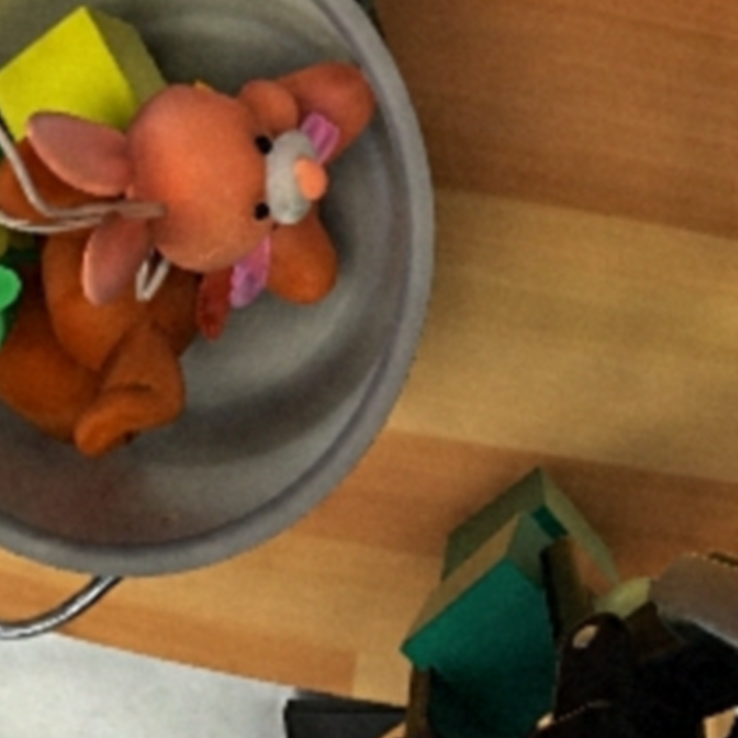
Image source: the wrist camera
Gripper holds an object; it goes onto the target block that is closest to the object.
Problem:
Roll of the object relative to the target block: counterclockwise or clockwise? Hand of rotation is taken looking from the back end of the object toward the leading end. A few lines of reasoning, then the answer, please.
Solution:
Across its leading end, its midline runs from (474, 552) to (568, 644)
Matched to the target block, that would run from (480, 547) to (562, 648)
So it's rolled about 7° counterclockwise
Answer: counterclockwise
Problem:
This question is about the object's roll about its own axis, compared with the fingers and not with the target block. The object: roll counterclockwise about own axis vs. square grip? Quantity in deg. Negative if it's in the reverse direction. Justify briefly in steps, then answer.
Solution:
Across its leading end, its midline runs from (474, 552) to (568, 644)
Square in the fingers, that would run from (479, 548) to (563, 648)
So it's rolled about 6° counterclockwise
Answer: 6
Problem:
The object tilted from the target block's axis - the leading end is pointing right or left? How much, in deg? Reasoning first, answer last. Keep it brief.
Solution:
Leading end at (521, 599)
20 mm back along its center line: (510, 637)
If it were straight, that would be at (524, 641)
The difference has a component of 13.2 px left
At about 5.09 px/mm, that's 13.2 / 5.09 = 2.6 mm
Its back end leans asin(2.6 / 20) = 7° that way, so its leading end points right
Answer: right, 7 degrees
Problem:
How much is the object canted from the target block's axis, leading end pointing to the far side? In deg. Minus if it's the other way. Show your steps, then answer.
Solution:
Leading end at (521, 599)
20 mm back along its center line: (510, 637)
If it were straight, that would be at (524, 641)
The difference has a component of 4.5 px to the near side
At about 4.43 px/mm, that's 4.5 / 4.43 = 1.0 mm
Its back end leans asin(1.0 / 20) = 3° that way, so its leading end points to the far side
Answer: 3
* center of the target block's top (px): (532, 591)
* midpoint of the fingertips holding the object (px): (523, 617)
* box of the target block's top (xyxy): [439, 504, 625, 672]
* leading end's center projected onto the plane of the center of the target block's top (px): (521, 591)
